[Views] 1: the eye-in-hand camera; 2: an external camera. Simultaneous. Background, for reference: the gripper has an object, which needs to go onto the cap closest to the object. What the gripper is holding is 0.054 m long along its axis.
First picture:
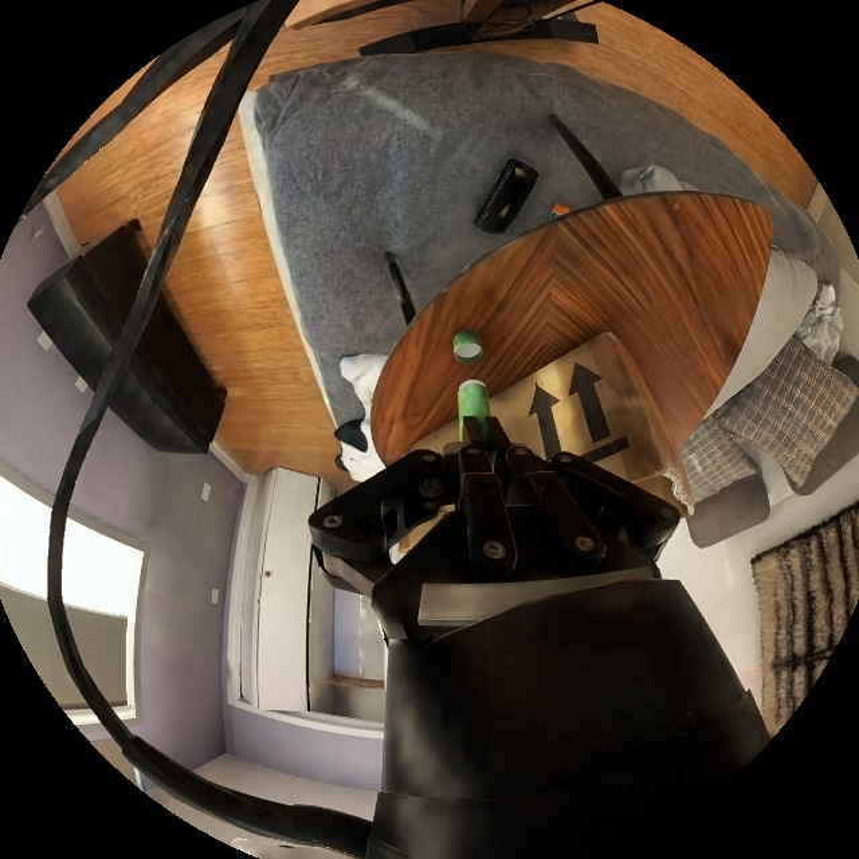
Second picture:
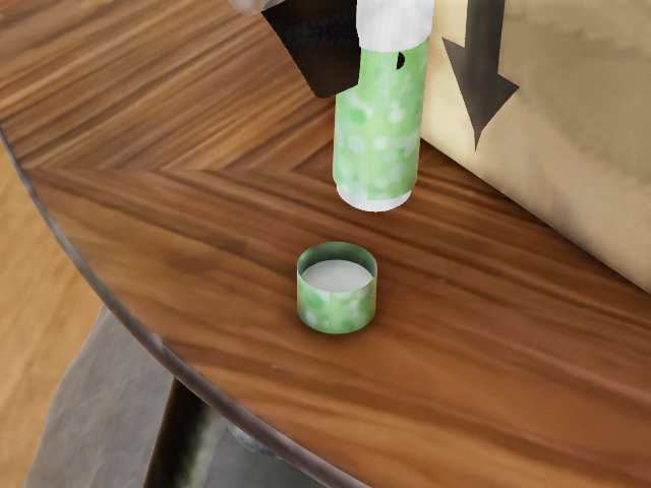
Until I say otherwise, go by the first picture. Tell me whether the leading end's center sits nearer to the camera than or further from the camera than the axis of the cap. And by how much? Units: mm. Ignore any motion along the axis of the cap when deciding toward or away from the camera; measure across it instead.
7.5 mm further
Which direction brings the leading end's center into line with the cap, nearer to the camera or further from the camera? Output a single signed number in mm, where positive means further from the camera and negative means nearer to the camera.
-7.5
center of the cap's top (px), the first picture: (468, 348)
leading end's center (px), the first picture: (472, 387)
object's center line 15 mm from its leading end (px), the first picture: (474, 407)
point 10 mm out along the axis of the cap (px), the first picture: (469, 359)
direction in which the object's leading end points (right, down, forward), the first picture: [0.00, -0.85, 0.53]
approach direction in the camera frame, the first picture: [-0.01, -0.84, 0.54]
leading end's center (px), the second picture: (373, 191)
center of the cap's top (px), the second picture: (337, 282)
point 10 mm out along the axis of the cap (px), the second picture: (338, 248)
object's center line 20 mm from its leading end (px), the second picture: (377, 117)
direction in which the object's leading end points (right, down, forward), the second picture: [-0.02, 0.76, 0.65]
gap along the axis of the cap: 26.5 mm
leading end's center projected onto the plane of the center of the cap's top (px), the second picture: (370, 282)
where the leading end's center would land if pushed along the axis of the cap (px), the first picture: (468, 356)
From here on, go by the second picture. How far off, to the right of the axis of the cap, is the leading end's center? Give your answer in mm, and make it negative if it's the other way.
7.5
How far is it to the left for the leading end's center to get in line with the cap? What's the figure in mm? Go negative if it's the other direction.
7.5
